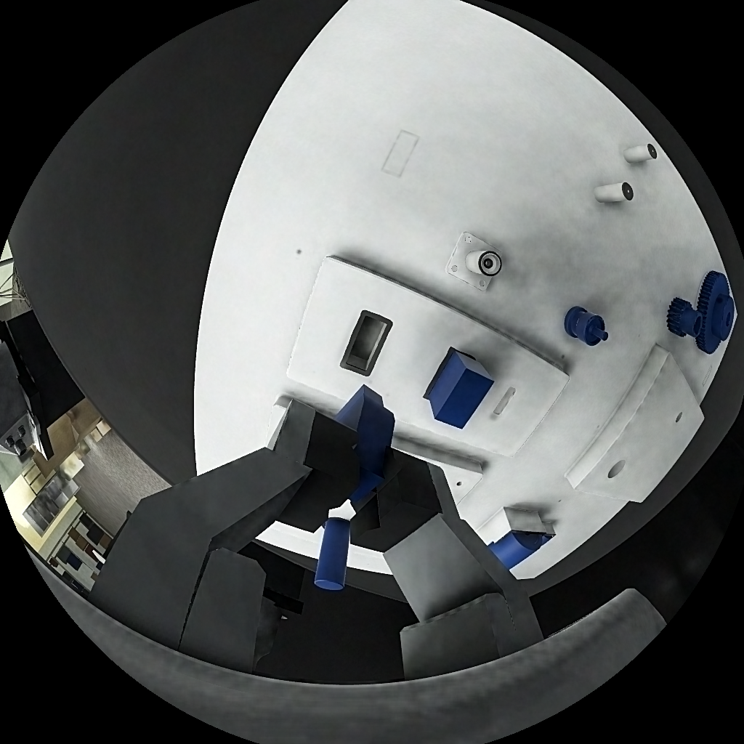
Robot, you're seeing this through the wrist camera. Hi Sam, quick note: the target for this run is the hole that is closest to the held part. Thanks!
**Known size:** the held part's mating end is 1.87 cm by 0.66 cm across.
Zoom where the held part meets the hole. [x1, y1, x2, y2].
[260, 250, 480, 470]
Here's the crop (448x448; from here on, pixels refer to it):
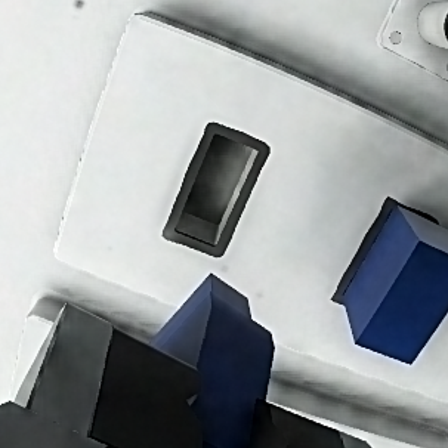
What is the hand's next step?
Swing the held part's back end 5.8° to the left, pivoting on its leading end. Turn it 16.9° anticlockwise, as seen from its back end. Shift the held part 10.9 mm toward the viewer. Then slide it straight in.
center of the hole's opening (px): (215, 192)
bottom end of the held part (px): (188, 331)
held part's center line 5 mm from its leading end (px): (188, 352)
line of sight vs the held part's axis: 33.0°
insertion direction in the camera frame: [0.04, -0.42, 0.90]
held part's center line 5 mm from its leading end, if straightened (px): (184, 352)
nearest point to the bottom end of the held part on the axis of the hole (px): (200, 264)
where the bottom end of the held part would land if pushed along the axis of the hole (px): (204, 245)
